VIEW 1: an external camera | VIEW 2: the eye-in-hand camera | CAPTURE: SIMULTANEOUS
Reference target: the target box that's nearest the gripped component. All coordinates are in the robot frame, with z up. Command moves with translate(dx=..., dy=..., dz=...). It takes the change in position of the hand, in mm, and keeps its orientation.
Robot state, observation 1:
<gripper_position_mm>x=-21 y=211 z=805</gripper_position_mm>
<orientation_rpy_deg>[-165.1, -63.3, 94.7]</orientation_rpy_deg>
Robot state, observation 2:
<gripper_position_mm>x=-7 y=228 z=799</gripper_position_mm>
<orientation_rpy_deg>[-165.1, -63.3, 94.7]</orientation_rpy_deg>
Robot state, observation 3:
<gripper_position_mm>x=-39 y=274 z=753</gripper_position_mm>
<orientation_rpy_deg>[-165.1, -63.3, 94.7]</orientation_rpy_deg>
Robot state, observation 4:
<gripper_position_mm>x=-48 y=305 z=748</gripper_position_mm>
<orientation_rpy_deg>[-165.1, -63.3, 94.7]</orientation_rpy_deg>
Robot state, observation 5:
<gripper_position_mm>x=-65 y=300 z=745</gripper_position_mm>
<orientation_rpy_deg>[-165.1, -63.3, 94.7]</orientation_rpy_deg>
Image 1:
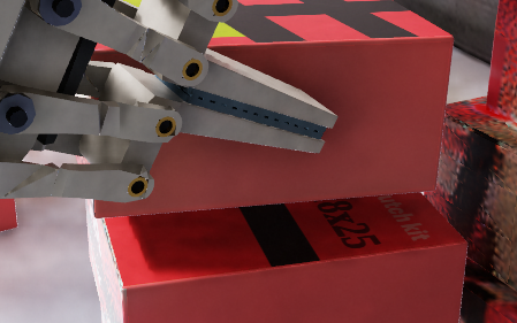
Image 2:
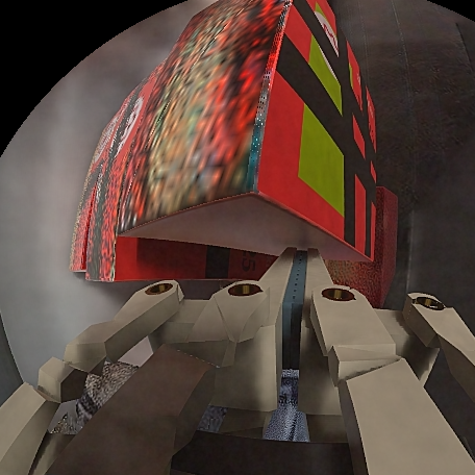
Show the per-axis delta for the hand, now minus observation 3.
x=-26 y=26 z=-8

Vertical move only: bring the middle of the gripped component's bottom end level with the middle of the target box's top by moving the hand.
translate(dx=0, dy=0, dz=-12)

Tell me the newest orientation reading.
[-165.1, -63.3, 94.7]
